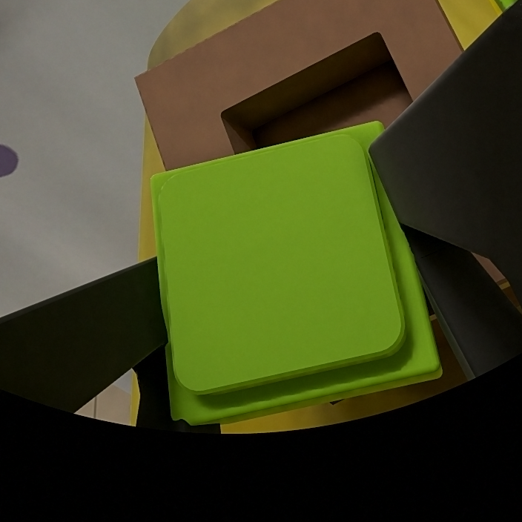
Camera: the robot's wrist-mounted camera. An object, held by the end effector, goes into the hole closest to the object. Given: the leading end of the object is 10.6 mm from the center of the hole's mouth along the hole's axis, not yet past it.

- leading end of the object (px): (312, 288)
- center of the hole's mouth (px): (331, 152)
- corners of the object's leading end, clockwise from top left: (198, 212), (393, 165), (444, 377), (222, 425)
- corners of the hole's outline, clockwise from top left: (219, 112), (379, 30), (459, 197), (282, 280)
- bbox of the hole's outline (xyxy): [219, 30, 459, 280]
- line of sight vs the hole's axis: 20°
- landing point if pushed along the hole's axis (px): (332, 289)
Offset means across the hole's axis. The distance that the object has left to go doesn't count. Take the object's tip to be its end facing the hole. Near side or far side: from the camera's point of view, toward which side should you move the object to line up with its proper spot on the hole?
Far side
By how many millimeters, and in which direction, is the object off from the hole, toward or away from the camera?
8.6 mm toward the camera
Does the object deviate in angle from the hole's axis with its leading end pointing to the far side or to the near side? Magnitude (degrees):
3° to the far side
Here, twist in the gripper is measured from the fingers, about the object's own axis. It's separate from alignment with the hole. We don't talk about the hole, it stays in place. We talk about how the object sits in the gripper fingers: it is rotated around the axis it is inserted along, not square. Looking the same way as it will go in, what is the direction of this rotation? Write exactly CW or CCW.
CW
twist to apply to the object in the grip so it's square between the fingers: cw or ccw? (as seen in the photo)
ccw
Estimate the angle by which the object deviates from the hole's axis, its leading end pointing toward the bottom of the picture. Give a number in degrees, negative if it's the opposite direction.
10
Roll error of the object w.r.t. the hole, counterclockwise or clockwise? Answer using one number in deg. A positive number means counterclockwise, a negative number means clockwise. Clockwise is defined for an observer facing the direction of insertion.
-10
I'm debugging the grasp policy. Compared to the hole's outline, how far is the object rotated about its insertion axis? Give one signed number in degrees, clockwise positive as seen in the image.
10°
